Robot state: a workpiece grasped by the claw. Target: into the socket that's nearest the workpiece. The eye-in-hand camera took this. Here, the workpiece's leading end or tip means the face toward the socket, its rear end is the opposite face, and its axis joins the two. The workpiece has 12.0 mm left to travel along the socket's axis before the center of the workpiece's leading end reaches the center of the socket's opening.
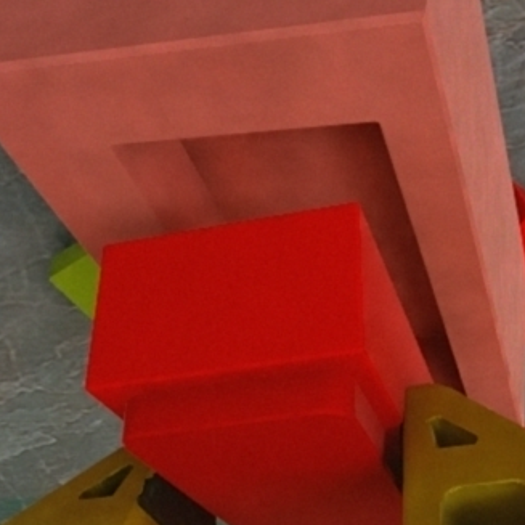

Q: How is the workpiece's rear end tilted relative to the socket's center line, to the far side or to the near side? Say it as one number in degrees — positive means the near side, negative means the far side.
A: -2
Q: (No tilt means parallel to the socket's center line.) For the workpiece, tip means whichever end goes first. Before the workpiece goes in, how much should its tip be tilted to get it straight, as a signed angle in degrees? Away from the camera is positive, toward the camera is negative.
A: +2°
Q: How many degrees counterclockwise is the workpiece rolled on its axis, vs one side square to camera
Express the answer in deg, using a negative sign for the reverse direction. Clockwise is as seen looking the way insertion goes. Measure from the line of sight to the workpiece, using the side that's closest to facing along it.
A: 17
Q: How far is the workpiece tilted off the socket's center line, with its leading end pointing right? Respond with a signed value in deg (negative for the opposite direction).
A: -10
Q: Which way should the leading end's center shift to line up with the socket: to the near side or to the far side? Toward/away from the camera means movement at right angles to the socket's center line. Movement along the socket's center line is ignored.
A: Far side
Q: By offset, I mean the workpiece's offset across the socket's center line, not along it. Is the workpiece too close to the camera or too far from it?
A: Too close
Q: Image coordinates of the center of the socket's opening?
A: [317, 294]
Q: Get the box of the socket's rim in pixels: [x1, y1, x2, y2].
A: [108, 120, 469, 401]
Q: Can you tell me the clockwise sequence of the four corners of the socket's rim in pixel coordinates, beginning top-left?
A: [108, 144], [379, 120], [469, 401], [279, 401]
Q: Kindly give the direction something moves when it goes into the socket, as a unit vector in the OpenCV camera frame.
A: [0.13, -0.83, 0.54]
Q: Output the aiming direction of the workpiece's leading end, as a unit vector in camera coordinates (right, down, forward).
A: [-0.04, -0.87, 0.49]
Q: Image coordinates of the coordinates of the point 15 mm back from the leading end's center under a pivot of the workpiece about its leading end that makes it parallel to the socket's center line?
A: [287, 438]
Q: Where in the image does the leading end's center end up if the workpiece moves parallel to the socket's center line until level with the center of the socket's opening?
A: [320, 280]
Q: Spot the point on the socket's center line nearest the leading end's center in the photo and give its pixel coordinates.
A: [304, 358]
